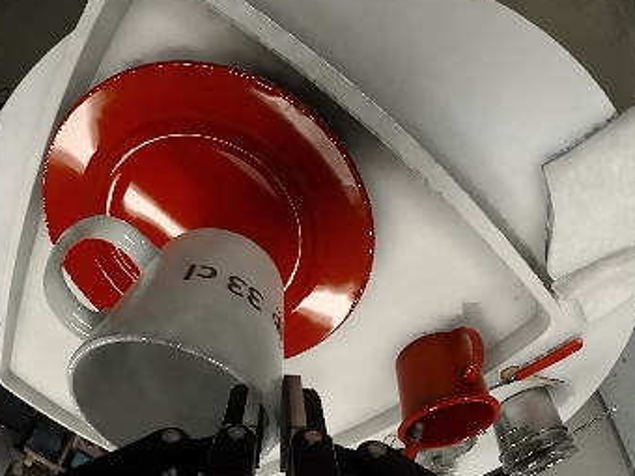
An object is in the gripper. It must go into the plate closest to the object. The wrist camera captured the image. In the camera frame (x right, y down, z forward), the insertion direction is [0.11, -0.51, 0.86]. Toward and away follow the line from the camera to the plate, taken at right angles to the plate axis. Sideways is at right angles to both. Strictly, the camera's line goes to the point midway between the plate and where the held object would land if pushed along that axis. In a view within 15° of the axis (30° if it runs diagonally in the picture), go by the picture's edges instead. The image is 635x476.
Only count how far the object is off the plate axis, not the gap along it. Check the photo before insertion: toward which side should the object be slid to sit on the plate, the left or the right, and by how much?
The left, 35 mm

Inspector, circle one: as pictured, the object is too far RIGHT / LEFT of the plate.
Right

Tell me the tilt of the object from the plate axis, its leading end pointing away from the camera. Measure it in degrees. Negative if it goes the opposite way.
11.3

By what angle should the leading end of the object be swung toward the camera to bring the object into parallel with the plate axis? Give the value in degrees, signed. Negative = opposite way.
11.3

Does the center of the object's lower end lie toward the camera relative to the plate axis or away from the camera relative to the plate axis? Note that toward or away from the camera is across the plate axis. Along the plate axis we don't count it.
toward

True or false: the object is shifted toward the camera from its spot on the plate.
True
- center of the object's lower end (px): (214, 294)
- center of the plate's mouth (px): (177, 245)
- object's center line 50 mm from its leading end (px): (193, 348)
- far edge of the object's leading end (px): (189, 340)
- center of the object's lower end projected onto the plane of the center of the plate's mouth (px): (231, 246)
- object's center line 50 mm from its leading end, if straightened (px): (190, 361)
